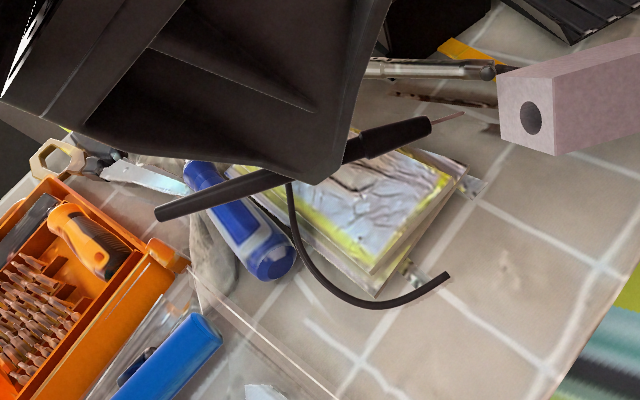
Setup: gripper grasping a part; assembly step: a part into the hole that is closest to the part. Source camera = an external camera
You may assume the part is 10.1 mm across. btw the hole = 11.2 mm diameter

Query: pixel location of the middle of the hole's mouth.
[530, 118]
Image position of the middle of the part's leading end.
[466, 111]
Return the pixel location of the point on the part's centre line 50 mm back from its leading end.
[325, 159]
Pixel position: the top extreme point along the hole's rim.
[526, 101]
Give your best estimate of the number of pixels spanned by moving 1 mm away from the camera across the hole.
1.9
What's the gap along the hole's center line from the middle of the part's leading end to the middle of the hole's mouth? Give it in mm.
18 mm
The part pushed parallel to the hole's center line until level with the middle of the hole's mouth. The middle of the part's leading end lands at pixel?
[517, 97]
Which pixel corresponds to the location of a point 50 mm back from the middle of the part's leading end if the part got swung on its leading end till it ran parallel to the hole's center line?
[323, 152]
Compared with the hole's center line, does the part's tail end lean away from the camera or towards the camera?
Away
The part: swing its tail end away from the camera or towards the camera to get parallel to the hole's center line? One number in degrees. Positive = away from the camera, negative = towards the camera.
-3
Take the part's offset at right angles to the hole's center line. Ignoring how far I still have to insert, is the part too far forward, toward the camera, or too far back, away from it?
It's too far back.
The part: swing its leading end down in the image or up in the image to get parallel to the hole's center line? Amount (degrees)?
Down, 3°
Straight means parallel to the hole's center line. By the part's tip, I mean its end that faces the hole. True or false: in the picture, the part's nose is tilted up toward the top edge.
True
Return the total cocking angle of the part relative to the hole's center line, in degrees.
4°
